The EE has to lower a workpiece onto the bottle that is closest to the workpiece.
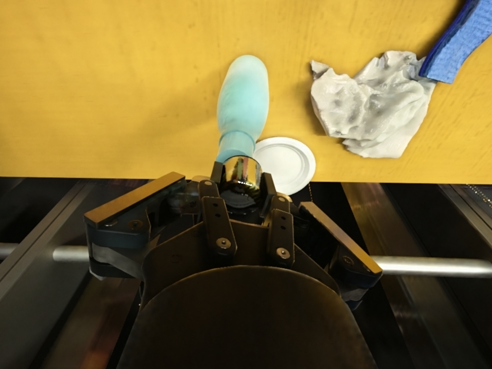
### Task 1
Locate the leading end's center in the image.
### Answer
(241, 172)
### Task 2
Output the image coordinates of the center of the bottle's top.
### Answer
(233, 165)
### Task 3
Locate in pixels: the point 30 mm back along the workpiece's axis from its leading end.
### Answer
(238, 196)
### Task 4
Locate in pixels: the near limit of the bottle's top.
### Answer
(235, 149)
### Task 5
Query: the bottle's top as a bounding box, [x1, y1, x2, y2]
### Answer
[215, 149, 252, 179]
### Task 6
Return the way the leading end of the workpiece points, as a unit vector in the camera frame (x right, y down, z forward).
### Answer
[0.05, -0.66, 0.75]
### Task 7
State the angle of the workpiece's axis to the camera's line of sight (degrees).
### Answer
39°
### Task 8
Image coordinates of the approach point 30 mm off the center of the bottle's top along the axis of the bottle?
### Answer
(230, 188)
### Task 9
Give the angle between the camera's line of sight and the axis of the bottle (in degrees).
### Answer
37°
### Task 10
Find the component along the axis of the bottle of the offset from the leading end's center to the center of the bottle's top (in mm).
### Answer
3 mm
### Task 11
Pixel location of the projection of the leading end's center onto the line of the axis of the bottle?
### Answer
(233, 167)
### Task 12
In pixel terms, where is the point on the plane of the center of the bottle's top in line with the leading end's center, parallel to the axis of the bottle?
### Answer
(241, 170)
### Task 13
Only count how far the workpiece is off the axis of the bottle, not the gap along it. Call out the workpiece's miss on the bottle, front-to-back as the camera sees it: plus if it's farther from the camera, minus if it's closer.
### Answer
+4 mm
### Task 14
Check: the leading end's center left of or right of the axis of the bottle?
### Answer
Right
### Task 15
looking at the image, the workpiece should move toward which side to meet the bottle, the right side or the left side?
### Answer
the left side
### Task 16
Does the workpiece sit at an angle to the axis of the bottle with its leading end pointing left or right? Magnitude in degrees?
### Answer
0°
